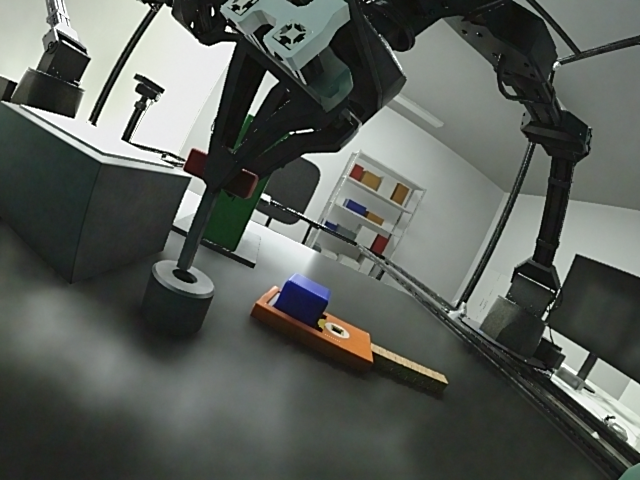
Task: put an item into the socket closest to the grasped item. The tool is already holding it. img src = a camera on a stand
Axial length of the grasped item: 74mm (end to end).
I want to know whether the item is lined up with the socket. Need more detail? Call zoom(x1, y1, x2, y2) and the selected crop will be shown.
zoom(130, 230, 230, 330)
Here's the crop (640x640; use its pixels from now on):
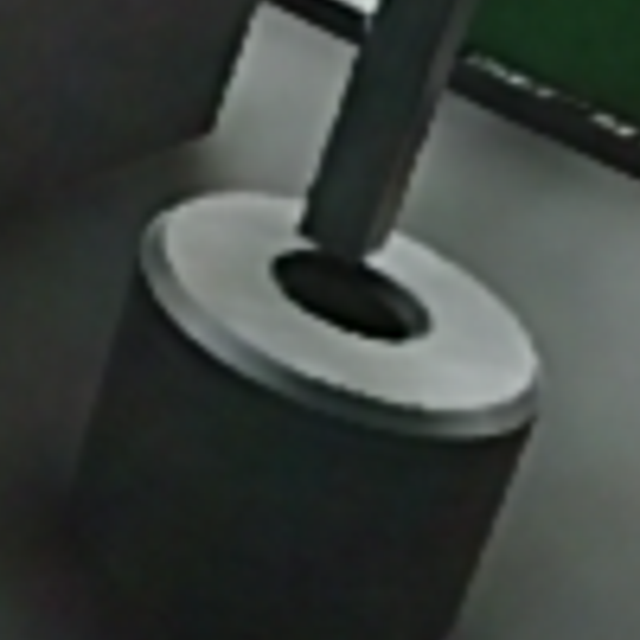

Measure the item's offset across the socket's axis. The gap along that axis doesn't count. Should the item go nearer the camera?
Yes

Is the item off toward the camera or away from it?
away

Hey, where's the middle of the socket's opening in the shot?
(351, 295)

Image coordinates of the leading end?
(339, 243)

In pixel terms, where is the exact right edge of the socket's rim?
(427, 325)

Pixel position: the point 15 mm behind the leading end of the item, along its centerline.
(385, 112)

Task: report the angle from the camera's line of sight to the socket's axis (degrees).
66°

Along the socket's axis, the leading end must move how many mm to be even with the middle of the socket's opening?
1.7 mm

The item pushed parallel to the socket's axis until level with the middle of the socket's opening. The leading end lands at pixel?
(334, 257)
